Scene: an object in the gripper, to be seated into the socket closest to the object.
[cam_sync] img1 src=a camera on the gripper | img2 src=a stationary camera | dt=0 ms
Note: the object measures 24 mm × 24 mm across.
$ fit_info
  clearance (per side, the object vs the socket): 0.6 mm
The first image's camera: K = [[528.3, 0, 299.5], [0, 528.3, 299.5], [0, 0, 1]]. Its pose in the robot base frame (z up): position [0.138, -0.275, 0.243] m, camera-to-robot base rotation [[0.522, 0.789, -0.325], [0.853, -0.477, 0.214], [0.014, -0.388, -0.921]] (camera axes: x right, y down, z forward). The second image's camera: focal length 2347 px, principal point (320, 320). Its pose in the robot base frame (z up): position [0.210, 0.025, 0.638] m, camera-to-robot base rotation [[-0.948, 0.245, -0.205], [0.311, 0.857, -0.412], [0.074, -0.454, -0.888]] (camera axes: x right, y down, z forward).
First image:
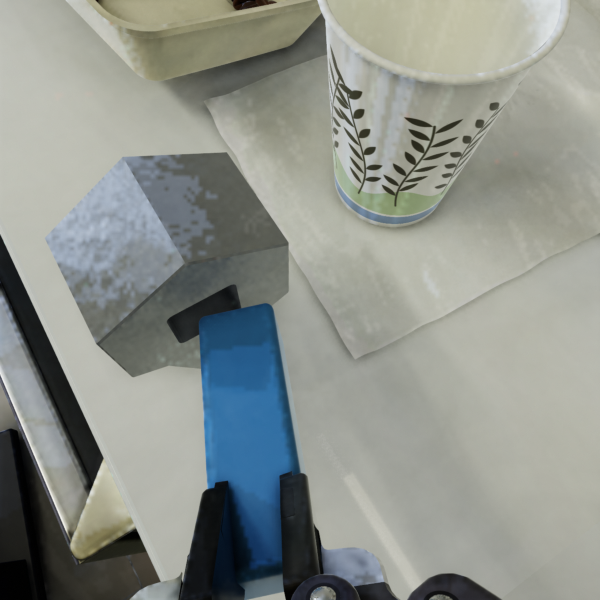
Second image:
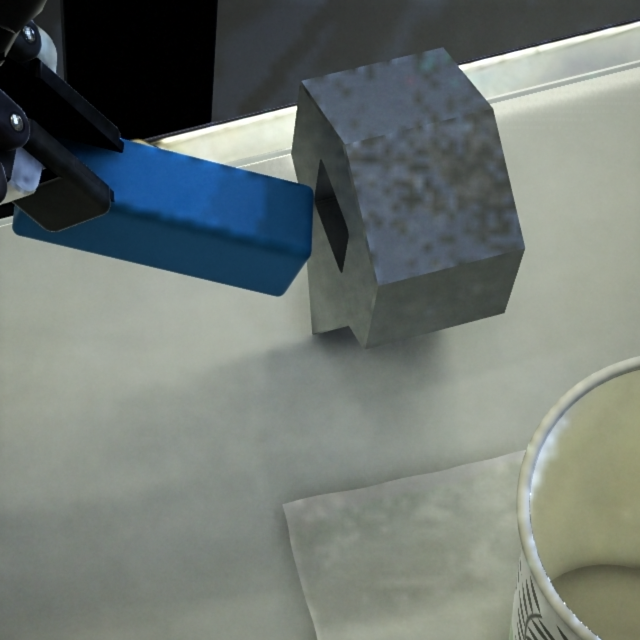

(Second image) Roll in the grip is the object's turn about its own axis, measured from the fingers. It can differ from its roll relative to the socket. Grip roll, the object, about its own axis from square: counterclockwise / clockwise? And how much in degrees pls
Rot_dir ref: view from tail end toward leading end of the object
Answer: counterclockwise, 2°

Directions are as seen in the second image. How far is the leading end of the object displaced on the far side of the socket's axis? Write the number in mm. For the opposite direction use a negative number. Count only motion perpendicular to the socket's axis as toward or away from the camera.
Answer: -7.0

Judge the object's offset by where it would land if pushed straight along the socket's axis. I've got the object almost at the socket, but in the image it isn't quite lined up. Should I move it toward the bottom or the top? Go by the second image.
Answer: top

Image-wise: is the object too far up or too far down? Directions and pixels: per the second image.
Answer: Too far down

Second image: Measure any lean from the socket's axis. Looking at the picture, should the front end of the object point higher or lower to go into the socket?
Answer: higher

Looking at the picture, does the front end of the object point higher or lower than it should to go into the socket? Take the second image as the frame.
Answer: lower

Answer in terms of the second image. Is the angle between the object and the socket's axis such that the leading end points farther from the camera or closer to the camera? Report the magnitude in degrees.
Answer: farther, 6°

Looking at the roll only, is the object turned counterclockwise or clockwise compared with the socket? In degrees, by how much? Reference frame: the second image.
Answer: counterclockwise, 3°
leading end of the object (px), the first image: (242, 328)
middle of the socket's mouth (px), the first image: (206, 315)
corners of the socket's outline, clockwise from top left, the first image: (165, 319), (235, 282), (242, 311), (180, 344)
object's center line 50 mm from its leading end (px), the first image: (259, 474)
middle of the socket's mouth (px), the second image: (331, 216)
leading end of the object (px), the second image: (299, 243)
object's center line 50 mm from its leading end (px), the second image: (124, 200)
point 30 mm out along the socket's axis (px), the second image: (227, 242)
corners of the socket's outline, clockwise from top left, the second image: (320, 155), (349, 232), (341, 276), (313, 201)
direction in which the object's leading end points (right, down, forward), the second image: [0.93, 0.22, 0.29]
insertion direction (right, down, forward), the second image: [0.95, -0.25, 0.20]
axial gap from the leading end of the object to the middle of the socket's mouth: 12.0 mm
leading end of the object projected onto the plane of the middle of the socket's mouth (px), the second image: (341, 232)
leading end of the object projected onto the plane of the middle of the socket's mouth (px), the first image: (225, 299)

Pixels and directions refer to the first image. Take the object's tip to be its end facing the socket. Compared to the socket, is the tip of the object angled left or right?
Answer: Right.

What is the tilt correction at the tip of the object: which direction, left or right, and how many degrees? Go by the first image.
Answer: Left, 20°
